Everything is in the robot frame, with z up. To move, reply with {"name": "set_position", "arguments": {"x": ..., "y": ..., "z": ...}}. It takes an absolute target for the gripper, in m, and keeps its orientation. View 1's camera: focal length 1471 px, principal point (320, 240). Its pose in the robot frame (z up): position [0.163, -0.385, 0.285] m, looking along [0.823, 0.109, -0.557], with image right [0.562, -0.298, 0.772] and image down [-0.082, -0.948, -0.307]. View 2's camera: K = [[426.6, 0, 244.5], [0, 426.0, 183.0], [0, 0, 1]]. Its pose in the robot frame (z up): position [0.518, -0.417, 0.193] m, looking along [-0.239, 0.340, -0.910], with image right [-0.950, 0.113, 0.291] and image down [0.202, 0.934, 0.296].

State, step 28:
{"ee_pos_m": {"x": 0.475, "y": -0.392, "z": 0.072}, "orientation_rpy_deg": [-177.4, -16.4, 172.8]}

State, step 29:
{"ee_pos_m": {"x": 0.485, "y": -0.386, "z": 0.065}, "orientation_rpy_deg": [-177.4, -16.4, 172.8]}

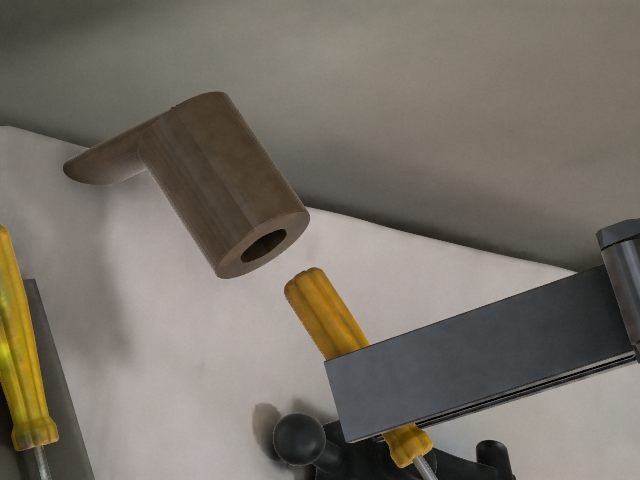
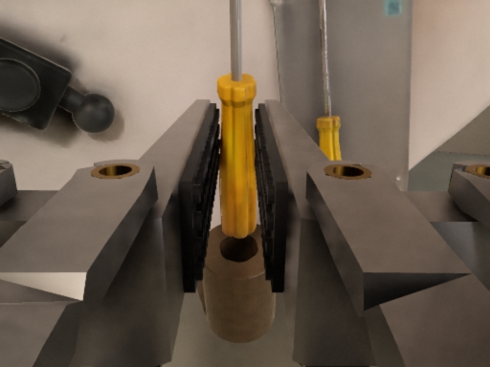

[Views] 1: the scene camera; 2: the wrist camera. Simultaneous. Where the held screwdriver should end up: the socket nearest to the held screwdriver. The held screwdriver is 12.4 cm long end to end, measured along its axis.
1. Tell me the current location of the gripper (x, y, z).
{"x": 0.485, "y": -0.386, "z": 0.065}
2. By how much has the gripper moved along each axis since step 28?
{"x": 0.010, "y": 0.006, "z": -0.007}
